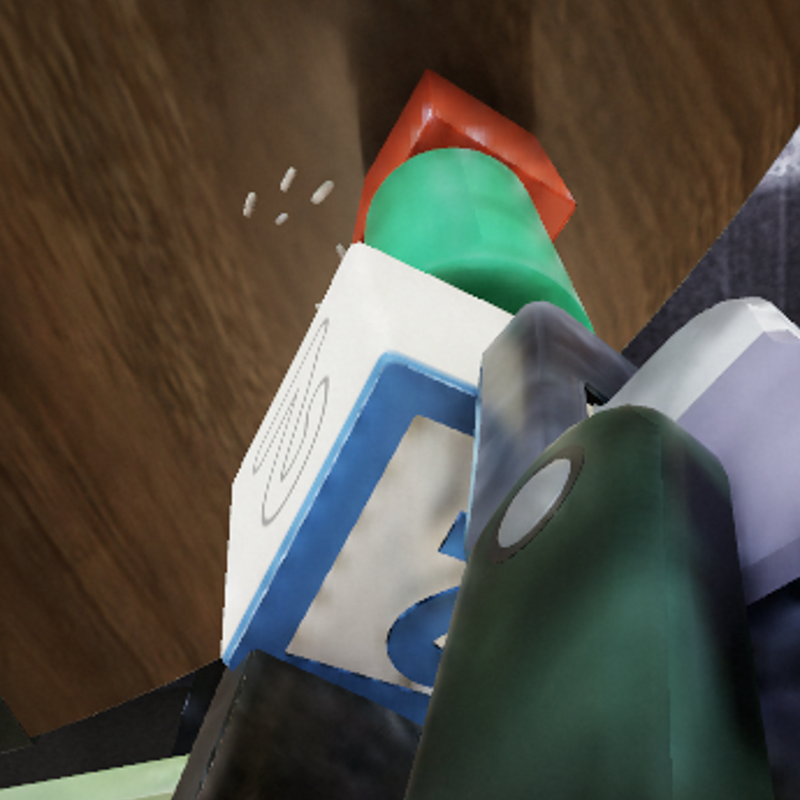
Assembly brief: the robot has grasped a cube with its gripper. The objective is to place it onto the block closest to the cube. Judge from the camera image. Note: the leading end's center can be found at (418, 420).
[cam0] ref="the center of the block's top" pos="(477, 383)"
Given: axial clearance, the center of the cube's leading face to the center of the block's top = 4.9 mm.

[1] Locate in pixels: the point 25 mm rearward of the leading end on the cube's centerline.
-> (457, 543)
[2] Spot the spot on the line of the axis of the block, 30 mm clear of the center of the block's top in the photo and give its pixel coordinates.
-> (498, 527)
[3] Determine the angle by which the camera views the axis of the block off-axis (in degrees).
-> 25°
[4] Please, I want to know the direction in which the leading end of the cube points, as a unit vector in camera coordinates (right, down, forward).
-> [-0.20, -0.44, 0.88]
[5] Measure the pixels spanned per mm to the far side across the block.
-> 8.0
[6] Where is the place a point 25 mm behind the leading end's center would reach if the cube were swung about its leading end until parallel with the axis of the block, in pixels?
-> (420, 548)
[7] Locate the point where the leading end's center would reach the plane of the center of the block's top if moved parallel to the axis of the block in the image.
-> (418, 400)
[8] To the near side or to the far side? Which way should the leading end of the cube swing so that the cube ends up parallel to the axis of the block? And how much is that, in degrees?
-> 0°
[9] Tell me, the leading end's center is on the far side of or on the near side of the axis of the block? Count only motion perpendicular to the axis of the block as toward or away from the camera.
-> Far side
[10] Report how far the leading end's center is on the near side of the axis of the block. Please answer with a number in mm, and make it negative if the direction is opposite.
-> -2
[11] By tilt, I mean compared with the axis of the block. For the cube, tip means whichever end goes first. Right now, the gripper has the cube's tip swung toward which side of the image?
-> Left
